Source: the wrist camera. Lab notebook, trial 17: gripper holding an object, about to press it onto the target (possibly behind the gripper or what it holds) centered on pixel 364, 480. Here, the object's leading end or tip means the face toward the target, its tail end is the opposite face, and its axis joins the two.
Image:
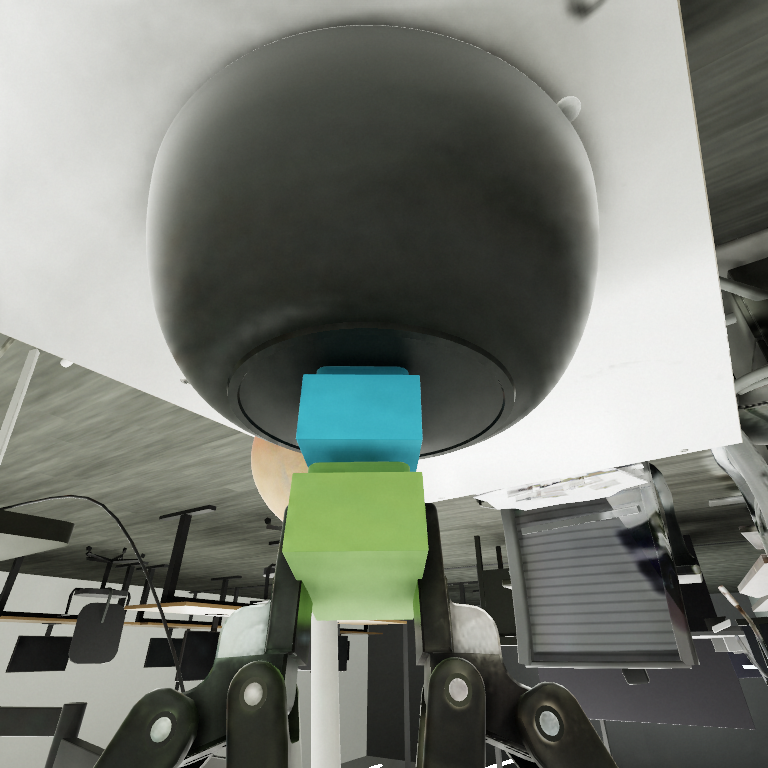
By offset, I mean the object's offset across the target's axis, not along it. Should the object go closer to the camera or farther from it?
Closer
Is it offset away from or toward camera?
Away
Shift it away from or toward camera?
Toward
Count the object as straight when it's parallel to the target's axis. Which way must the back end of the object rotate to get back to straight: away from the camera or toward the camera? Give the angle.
Away from the camera, 9°
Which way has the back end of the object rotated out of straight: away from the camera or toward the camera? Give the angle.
Toward the camera, 9°
